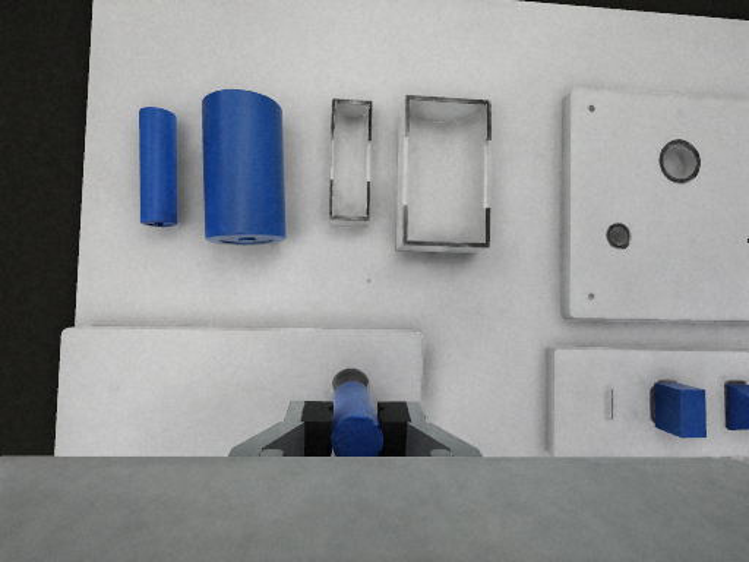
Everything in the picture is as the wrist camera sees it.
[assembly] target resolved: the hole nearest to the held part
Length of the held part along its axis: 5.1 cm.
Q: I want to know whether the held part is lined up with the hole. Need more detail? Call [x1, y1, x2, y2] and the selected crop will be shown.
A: [260, 320, 410, 470]
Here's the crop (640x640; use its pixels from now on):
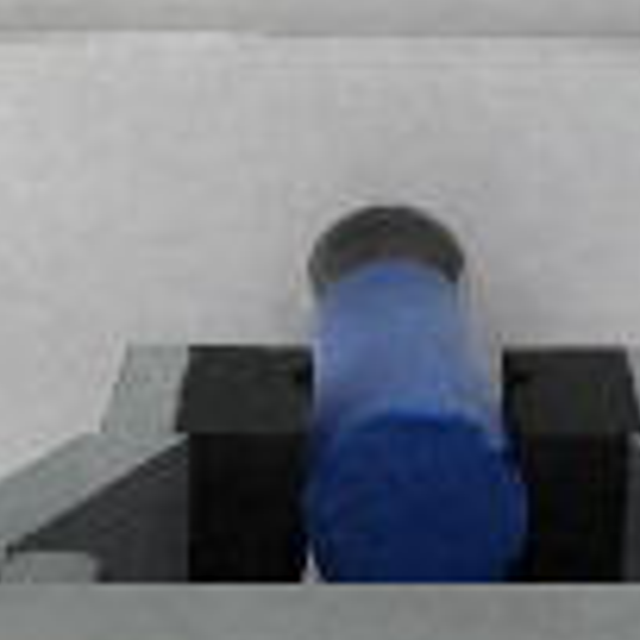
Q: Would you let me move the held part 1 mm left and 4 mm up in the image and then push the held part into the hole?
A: Yes. It's already straight, so go ahead.
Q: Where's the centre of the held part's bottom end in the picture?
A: (392, 337)
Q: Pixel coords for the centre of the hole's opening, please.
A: (385, 289)
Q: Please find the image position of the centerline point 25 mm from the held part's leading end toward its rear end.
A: (401, 412)
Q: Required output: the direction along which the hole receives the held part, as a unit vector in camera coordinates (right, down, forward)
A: [-0.09, 0.04, 1.00]
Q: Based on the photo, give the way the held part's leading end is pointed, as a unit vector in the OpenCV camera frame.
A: [-0.09, 0.03, 1.00]
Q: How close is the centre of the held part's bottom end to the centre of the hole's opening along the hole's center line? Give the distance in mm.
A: Hard to tell when looking along the axis: roughly 0 to 14 mm. A side view would settle it.
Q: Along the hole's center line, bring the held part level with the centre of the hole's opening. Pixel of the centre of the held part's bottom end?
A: (391, 329)
